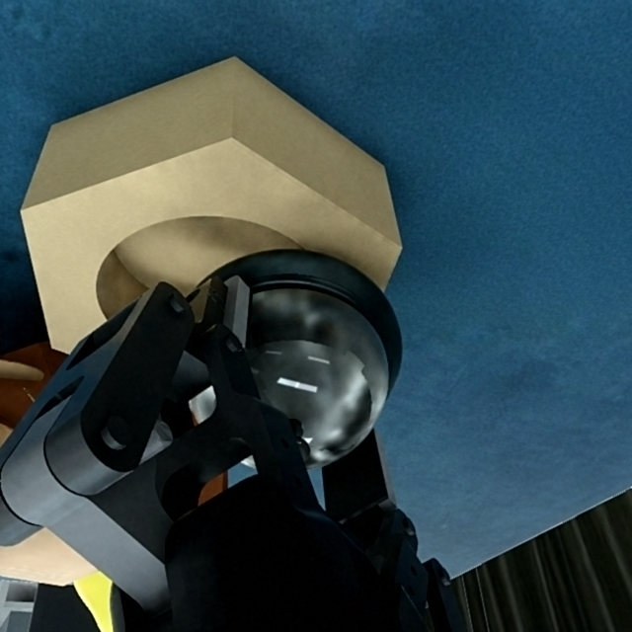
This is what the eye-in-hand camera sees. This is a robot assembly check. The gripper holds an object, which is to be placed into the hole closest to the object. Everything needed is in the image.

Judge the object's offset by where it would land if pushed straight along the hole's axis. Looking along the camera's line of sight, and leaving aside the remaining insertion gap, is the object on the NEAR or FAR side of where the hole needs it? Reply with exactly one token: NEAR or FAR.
FAR
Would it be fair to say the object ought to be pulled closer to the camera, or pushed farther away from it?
pulled
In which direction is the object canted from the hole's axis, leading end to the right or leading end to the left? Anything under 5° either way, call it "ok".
ok
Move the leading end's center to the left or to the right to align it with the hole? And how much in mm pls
left, 25.8 mm
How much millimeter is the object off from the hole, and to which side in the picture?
25.8 mm to the right
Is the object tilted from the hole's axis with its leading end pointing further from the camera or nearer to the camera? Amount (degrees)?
further, 22°
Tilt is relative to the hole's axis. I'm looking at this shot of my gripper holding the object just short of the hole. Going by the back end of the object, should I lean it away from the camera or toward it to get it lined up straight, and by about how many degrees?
Away from the camera, 22°
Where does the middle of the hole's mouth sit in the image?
(215, 302)
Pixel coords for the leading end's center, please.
(287, 354)
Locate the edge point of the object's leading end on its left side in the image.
(170, 353)
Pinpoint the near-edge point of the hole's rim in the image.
(209, 215)
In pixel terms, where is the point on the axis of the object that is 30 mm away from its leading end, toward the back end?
(289, 405)
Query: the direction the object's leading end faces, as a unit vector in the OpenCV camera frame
[-0.07, -0.48, 0.88]
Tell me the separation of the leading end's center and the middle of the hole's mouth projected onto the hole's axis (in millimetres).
20.1 mm
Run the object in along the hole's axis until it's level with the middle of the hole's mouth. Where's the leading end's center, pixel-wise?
(285, 311)
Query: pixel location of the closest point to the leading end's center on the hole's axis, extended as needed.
(213, 346)
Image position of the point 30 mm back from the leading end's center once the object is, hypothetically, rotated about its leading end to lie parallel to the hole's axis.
(290, 429)
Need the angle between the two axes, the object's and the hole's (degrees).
22°
